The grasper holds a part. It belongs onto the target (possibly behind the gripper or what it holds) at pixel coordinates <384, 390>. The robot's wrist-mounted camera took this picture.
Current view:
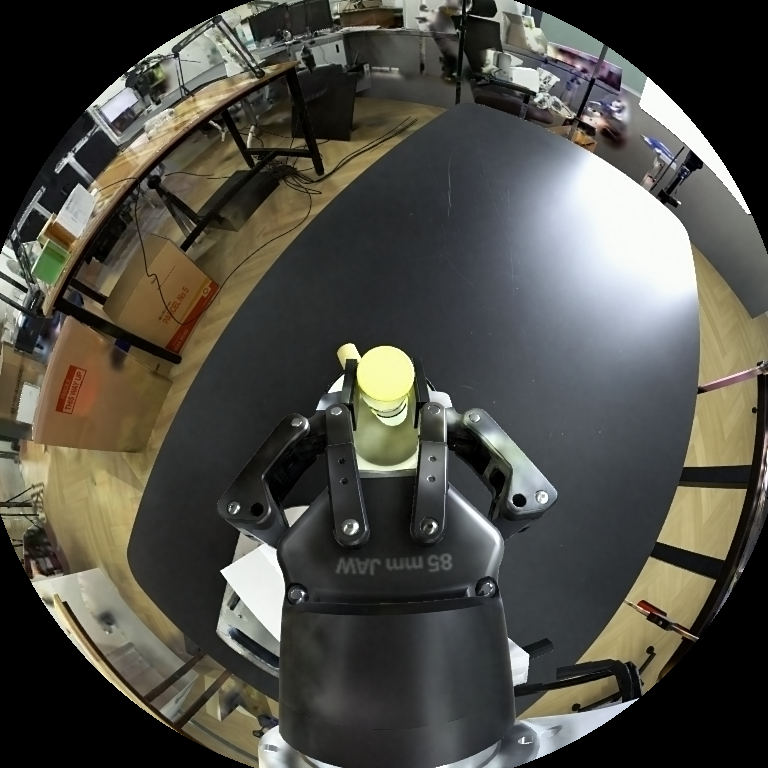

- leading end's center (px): (383, 385)
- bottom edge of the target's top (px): (384, 410)
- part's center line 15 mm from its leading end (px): (384, 379)
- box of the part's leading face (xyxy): [359, 362, 407, 409]
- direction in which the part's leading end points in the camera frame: [-0.04, 0.23, 0.97]

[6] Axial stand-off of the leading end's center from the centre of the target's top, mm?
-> Hard to tell from nearly end-on: about 0 to 8 mm. A look from the side would settle it.
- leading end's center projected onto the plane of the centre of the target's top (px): (384, 386)

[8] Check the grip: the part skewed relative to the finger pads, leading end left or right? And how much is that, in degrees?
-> 2° left

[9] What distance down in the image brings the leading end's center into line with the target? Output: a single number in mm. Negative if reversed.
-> 2.6

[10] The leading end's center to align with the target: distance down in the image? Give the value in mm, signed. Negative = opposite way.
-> 2.6

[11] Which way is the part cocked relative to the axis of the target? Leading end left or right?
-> left
